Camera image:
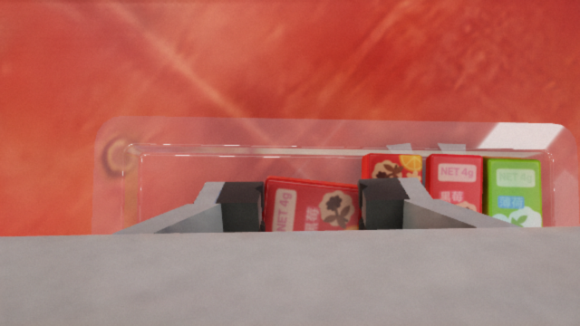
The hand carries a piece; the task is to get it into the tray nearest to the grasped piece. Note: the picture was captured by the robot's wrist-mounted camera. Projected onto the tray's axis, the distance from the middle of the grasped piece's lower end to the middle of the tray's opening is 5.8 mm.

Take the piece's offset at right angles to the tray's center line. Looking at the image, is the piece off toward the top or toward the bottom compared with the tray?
It's off toward the bottom of the image.

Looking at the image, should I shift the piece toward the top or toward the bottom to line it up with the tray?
Shift it toward the top of the image.

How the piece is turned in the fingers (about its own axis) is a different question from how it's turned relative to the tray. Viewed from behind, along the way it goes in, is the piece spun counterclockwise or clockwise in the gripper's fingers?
clockwise

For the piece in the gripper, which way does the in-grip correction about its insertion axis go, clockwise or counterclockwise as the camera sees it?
counterclockwise

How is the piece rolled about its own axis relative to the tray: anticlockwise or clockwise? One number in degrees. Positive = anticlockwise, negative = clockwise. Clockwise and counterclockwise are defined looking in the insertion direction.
-5

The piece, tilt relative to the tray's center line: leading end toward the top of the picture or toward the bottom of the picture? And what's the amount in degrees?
11° up

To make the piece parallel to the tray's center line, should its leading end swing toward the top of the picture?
No
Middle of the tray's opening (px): (343, 199)
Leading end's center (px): (311, 210)
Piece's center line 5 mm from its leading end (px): (311, 214)
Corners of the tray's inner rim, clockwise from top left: (125, 145), (551, 151), (553, 251), (121, 250)
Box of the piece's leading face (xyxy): [261, 174, 363, 245]
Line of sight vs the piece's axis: 14°
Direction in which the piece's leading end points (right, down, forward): [0.03, -0.13, 0.99]
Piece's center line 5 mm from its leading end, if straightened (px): (313, 211)
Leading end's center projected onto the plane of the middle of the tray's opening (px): (309, 209)
